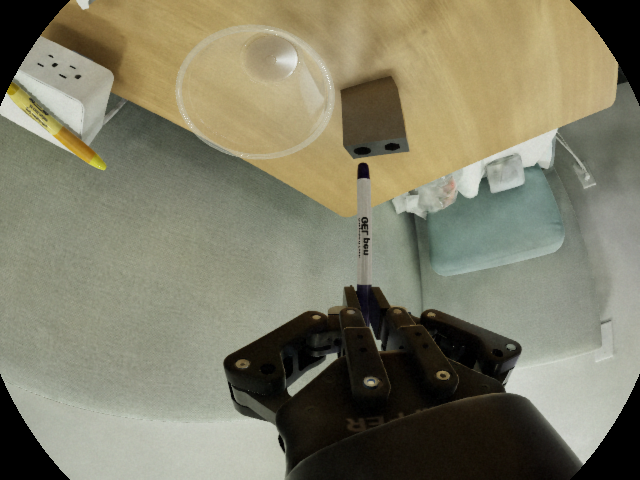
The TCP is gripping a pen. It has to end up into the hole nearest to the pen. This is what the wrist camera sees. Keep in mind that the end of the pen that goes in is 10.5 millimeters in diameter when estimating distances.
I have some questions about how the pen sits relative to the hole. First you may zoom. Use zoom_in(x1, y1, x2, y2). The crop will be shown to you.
zoom_in(310, 110, 410, 210)
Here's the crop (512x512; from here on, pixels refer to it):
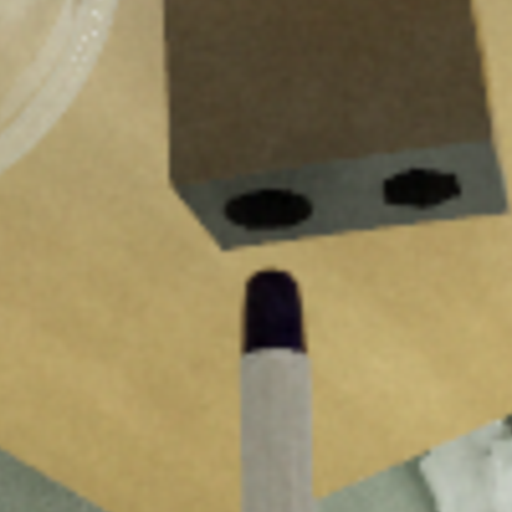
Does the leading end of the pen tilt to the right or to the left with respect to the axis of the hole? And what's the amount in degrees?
1° right
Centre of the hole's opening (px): [268, 210]
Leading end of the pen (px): [271, 272]
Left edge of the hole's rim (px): [223, 212]
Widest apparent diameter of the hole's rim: 90 px
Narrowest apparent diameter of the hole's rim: 40 px
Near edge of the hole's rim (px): [266, 189]
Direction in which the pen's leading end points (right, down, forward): [0.02, -0.99, 0.11]
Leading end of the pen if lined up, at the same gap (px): [272, 280]
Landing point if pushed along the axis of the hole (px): [266, 201]
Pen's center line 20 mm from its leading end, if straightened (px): [277, 397]
